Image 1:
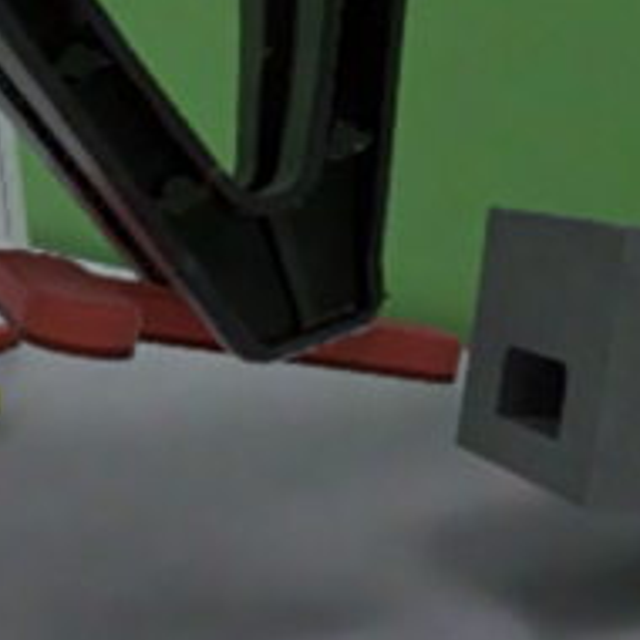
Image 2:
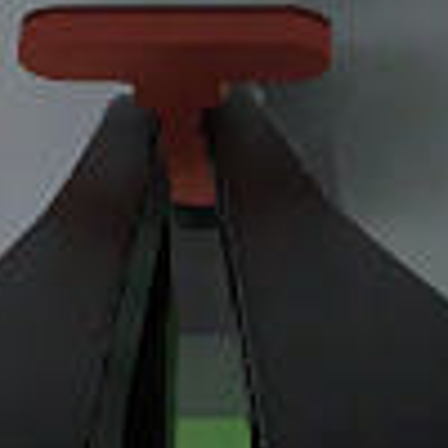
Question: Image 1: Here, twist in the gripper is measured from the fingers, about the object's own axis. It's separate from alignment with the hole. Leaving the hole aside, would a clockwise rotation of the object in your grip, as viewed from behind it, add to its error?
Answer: Yes
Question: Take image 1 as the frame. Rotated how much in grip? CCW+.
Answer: -7°
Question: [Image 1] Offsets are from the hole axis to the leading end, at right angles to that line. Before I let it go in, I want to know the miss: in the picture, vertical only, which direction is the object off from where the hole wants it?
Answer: Up
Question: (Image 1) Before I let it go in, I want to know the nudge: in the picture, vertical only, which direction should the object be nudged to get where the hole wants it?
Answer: Down
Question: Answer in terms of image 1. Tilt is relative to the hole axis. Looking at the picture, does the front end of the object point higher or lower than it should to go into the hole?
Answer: lower
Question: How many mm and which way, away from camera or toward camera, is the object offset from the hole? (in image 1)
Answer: 2.6 mm toward the camera.
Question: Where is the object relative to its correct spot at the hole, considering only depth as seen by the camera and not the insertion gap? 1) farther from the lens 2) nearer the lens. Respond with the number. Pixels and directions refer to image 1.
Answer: 2
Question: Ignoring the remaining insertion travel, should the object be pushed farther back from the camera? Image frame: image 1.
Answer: Yes.
